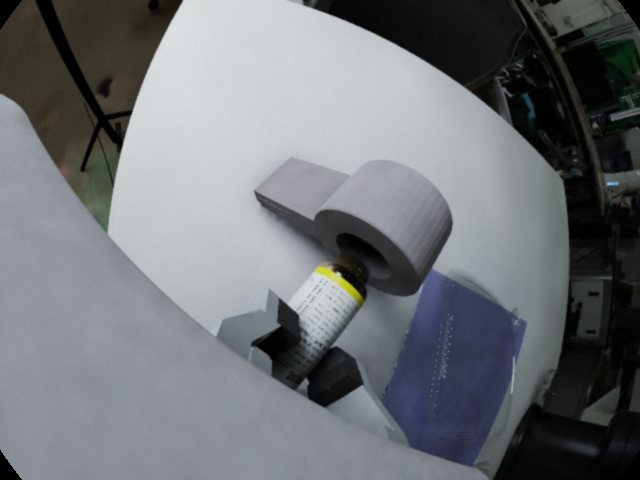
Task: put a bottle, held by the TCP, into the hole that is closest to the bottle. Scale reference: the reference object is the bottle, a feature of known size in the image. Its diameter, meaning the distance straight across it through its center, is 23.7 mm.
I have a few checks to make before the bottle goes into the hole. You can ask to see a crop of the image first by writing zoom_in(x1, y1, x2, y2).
zoom_in(230, 220, 430, 420)
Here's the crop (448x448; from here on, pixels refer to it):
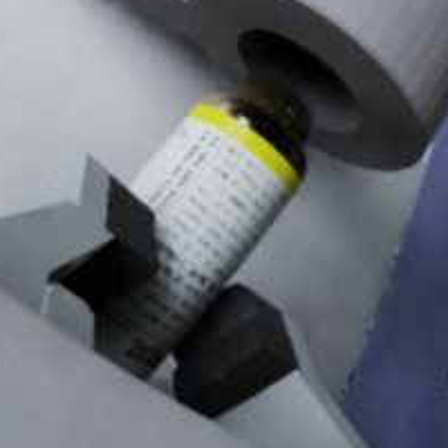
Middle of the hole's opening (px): [297, 83]
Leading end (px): [281, 103]
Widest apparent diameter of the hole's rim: 150 px
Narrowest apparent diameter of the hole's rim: 59 px
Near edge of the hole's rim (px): [317, 57]
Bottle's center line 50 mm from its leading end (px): [106, 320]
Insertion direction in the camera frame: [0.62, -0.71, 0.34]
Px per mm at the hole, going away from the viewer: 2.2
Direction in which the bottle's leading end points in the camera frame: [0.62, -0.72, 0.33]
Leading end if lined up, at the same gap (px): [288, 95]
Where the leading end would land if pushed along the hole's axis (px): [290, 91]
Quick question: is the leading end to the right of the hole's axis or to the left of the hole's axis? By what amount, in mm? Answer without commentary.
0 mm
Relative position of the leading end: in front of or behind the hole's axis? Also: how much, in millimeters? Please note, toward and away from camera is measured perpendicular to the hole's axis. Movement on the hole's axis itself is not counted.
Behind, 5 mm
